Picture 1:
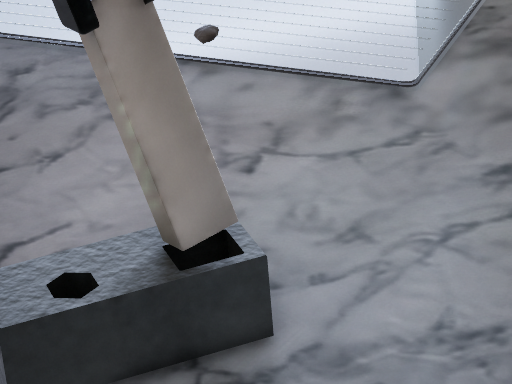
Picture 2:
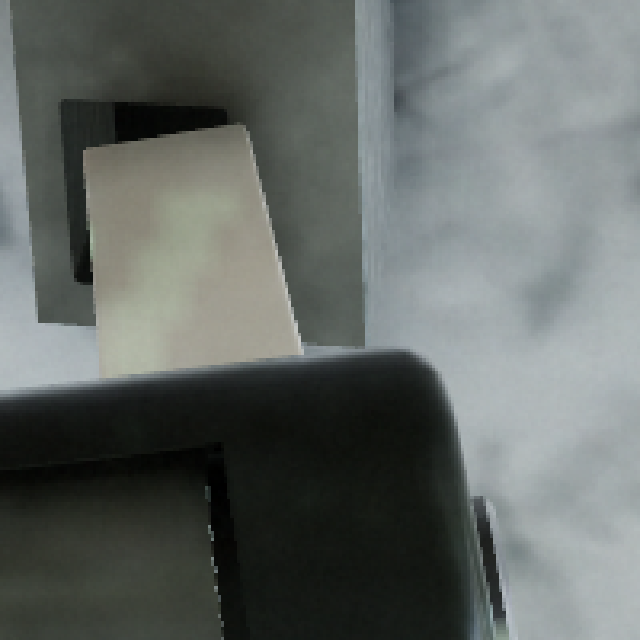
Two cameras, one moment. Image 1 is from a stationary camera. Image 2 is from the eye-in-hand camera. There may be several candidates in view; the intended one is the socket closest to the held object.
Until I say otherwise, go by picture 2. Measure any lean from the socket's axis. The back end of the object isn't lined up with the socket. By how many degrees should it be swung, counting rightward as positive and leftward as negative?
-9°
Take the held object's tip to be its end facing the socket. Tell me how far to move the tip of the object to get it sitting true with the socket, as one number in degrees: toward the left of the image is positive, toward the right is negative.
-9°
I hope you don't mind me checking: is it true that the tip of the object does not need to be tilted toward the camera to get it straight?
No
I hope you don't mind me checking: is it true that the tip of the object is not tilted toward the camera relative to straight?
Yes
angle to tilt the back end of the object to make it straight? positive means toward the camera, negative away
-15°
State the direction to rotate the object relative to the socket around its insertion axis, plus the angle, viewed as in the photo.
clockwise, 7°
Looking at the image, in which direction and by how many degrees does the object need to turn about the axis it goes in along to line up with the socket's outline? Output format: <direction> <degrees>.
clockwise 7
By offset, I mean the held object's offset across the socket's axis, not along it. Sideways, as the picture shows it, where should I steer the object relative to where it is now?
Further left
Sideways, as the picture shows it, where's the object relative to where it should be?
Too far right
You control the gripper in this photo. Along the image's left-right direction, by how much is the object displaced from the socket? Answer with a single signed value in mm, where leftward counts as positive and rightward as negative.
-5 mm
